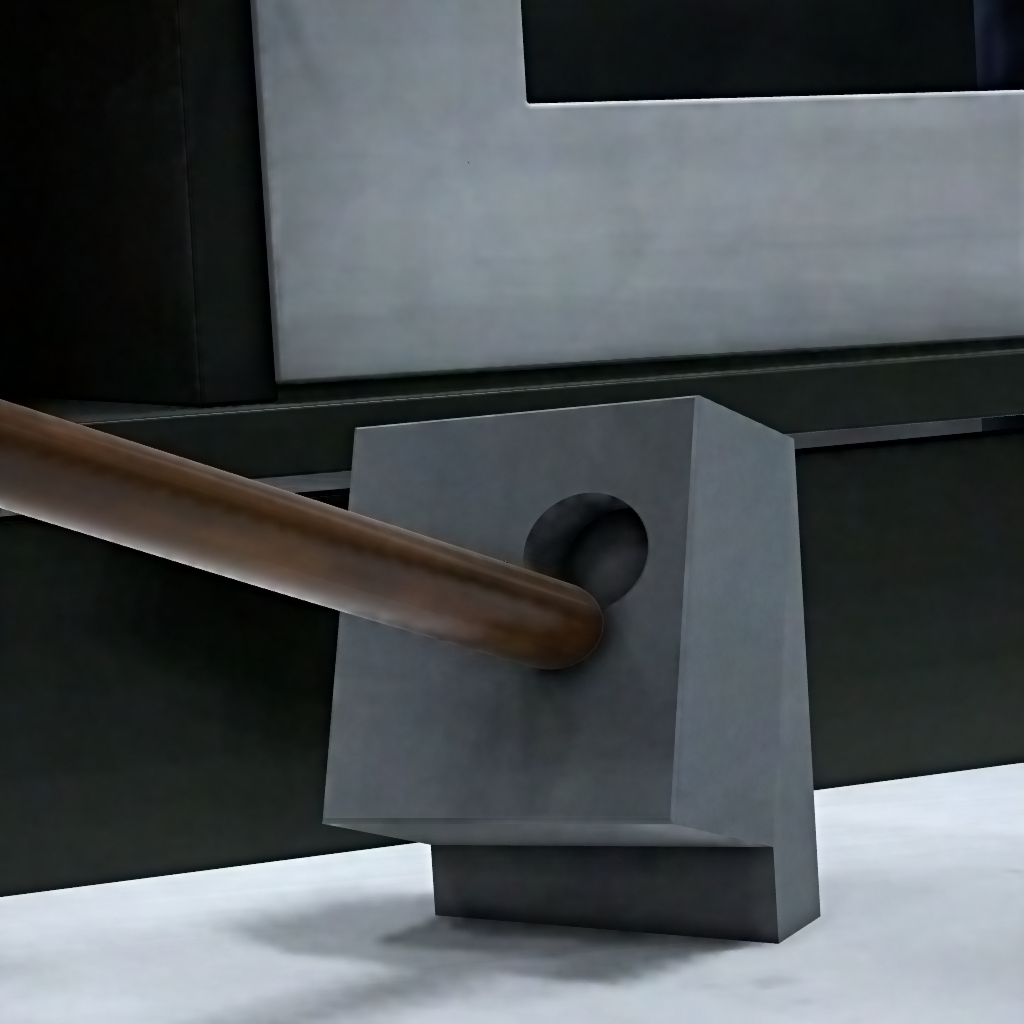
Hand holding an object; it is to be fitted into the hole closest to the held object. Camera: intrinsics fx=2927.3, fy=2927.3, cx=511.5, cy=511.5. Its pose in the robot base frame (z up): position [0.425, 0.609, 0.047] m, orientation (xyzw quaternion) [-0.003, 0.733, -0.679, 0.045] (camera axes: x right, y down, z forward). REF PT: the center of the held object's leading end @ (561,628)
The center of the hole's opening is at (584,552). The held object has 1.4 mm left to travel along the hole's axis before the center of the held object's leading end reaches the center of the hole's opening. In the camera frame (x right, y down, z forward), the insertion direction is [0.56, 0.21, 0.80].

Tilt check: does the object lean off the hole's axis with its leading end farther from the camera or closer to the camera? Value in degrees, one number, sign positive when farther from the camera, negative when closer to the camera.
1

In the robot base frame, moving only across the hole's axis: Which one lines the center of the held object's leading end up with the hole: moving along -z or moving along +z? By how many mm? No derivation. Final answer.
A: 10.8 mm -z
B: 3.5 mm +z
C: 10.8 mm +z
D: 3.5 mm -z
C

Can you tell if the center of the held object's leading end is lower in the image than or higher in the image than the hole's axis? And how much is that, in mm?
11.4 mm lower

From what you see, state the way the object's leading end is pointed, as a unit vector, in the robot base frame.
[-0.48, -0.83, -0.29]

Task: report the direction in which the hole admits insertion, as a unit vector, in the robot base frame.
[-0.49, -0.82, -0.30]

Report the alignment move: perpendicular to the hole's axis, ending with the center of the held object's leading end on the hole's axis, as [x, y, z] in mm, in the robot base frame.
[-3.1, -2.1, 10.8]

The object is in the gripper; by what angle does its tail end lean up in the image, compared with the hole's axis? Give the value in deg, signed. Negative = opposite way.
0

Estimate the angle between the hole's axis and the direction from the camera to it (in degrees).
35

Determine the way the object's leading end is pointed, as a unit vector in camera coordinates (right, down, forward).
[0.55, 0.20, 0.81]

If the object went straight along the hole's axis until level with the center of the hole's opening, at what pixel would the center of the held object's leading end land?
(567,630)
